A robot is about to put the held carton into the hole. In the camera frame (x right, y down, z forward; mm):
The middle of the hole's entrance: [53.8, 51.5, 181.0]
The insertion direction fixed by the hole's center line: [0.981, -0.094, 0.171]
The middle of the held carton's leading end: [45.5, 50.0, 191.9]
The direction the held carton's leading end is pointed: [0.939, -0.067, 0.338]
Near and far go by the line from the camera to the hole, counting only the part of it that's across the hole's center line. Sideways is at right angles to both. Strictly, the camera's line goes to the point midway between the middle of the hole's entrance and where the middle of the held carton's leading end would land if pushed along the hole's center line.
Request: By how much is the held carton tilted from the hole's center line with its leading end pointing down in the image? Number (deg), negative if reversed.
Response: -2
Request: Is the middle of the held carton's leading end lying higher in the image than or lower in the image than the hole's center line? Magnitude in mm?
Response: higher, 6 mm
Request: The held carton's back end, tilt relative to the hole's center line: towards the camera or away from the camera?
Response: towards
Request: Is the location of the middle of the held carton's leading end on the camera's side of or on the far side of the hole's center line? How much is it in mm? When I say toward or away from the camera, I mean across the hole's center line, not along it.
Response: far side, 11 mm
